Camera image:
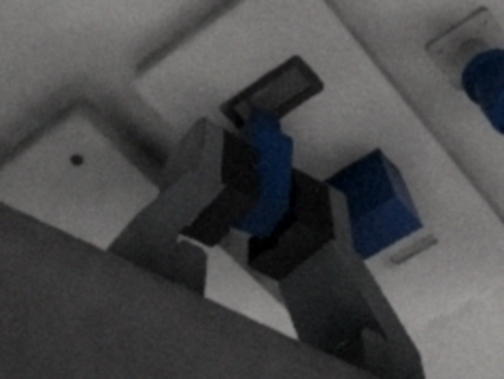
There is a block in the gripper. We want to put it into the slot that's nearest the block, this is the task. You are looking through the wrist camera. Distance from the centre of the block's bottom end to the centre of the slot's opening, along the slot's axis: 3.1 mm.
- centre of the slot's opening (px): (272, 97)
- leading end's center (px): (249, 139)
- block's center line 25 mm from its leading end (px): (257, 211)
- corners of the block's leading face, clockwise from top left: (254, 105), (278, 115), (244, 171), (221, 162)
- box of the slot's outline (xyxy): [231, 65, 313, 128]
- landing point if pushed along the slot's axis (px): (249, 131)
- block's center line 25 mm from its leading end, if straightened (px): (255, 211)
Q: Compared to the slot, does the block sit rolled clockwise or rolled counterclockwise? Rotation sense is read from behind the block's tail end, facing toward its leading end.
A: counterclockwise
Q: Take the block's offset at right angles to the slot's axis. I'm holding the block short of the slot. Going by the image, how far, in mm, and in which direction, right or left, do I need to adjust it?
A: 6.7 mm, right
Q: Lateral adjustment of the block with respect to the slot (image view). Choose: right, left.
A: Right
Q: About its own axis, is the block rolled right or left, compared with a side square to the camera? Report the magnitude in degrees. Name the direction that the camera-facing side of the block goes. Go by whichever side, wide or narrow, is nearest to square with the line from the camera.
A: right, 32°
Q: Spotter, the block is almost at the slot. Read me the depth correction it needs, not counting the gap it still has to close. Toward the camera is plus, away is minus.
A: +9.4 mm
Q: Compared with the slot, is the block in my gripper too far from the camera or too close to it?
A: It's too far from the camera.
